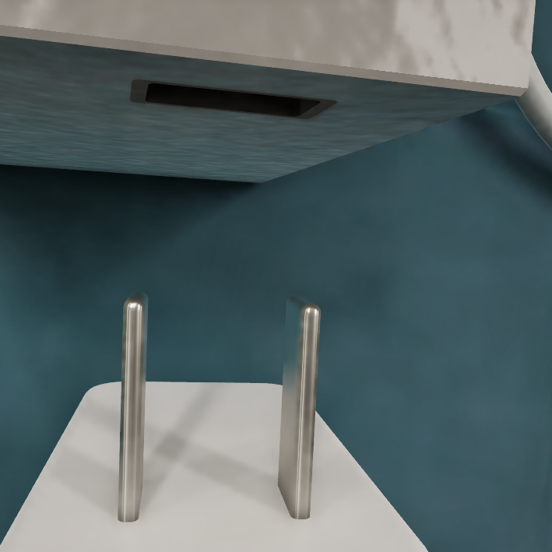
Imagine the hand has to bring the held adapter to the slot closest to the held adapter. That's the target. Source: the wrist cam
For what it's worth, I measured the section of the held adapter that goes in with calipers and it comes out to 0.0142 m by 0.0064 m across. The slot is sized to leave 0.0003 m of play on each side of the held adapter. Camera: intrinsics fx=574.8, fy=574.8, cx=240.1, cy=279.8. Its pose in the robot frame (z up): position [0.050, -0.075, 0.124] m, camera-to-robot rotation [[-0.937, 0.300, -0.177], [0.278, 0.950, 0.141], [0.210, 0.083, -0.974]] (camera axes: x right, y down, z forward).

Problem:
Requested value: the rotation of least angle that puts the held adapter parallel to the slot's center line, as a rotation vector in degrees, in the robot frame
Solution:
[0, 0, 0]

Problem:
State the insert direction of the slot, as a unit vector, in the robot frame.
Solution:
[-0.33, -0.94, 0.00]

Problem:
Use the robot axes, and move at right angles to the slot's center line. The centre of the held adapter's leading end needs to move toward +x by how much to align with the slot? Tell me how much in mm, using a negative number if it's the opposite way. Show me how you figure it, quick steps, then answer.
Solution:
Move to the right ≈ 0.0 mm, along [-0.93, 0.33, 0.18]
Move further from the camera ≈ 9.0 mm, along [-0.17, 0.06, -0.98]
x: 0.0 × -0.93 + 9.0 × -0.17 = -1.5 mm
Answer: -1.5

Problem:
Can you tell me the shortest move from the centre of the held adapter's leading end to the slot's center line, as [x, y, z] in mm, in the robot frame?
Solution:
[-1.5, 0.5, -8.9]

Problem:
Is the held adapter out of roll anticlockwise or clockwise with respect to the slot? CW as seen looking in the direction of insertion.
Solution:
anticlockwise

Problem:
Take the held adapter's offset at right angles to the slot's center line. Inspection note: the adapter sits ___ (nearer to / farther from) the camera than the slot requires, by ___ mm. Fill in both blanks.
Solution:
Nearer to, 9.0 mm

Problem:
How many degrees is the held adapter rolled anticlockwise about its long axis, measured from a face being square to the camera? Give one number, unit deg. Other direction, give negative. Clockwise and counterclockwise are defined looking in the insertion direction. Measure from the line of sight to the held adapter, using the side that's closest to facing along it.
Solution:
-5
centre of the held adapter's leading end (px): [221, 297]
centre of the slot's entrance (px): [230, 101]
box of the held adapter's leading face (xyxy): [122, 290, 322, 305]
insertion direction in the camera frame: [0.05, -1.00, -0.07]
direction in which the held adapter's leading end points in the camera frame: [0.04, -1.00, -0.07]
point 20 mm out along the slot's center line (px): [219, 322]
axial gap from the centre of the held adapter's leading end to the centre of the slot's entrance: 16.7 mm
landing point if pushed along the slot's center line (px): [232, 72]
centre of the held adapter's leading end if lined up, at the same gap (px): [221, 287]
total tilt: 1 degree
